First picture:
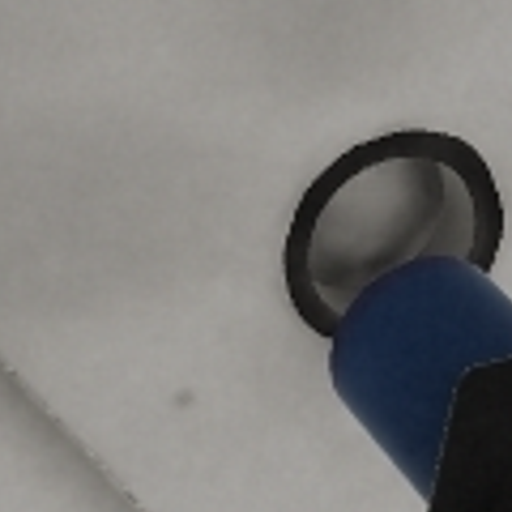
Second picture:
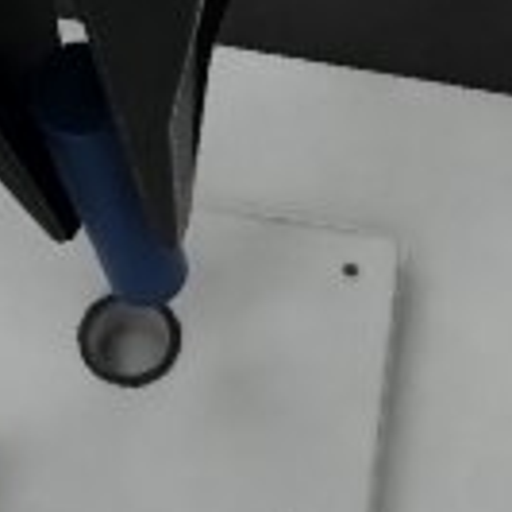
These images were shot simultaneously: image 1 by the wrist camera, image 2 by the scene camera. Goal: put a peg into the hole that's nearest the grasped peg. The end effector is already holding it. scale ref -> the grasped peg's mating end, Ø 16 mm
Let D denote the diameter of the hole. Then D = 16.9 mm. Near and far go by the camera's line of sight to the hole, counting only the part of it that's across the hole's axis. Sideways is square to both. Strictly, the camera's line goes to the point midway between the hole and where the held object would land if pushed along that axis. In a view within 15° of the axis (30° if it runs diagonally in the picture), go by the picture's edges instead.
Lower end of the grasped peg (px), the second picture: x=147, y=270
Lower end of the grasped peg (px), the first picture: x=414, y=338
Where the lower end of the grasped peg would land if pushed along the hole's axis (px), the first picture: x=325, y=238
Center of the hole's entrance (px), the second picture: x=129, y=337
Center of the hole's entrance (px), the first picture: x=395, y=243
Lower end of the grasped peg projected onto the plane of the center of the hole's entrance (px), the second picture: x=157, y=319
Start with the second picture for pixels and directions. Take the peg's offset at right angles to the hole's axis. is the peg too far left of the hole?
no
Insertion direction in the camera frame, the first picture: [-0.47, -0.47, 0.74]
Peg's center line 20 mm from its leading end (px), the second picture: x=127, y=210
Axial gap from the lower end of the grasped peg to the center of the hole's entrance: 20 mm
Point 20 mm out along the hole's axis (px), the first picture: x=489, y=341
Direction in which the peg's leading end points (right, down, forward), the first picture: [-0.52, -0.50, 0.69]
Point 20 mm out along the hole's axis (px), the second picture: x=116, y=289
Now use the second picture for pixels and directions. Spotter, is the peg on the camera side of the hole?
No
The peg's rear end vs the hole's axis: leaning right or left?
Left
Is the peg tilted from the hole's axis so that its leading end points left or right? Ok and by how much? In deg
Right, 4°
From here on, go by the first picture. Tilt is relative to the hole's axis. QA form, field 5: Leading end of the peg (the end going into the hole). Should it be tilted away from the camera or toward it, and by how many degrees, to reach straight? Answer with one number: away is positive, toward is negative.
4°
